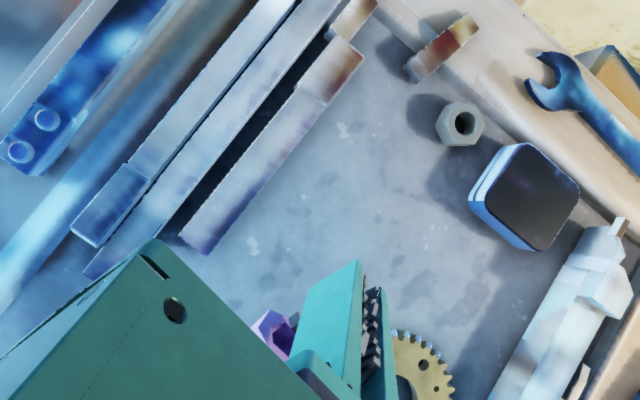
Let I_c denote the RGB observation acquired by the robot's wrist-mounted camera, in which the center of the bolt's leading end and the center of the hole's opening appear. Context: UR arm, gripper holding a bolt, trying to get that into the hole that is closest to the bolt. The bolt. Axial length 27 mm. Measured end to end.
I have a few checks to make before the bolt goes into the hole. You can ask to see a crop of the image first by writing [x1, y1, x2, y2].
[240, 290, 340, 390]
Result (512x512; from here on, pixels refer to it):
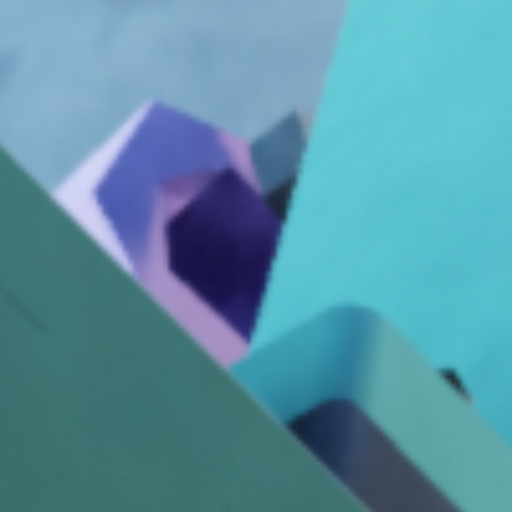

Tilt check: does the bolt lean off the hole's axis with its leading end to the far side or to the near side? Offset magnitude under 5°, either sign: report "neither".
near side

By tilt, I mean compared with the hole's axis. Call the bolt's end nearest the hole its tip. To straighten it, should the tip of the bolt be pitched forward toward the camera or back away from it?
The tip should be pitched back away from the camera.

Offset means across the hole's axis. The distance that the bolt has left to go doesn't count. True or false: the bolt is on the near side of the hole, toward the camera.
False
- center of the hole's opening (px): [238, 251]
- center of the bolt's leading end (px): [292, 199]
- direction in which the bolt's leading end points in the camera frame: [-0.77, 0.62, 0.14]

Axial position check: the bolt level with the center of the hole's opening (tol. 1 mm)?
no
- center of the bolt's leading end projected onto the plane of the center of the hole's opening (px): [252, 236]
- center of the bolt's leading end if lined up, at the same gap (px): [278, 214]
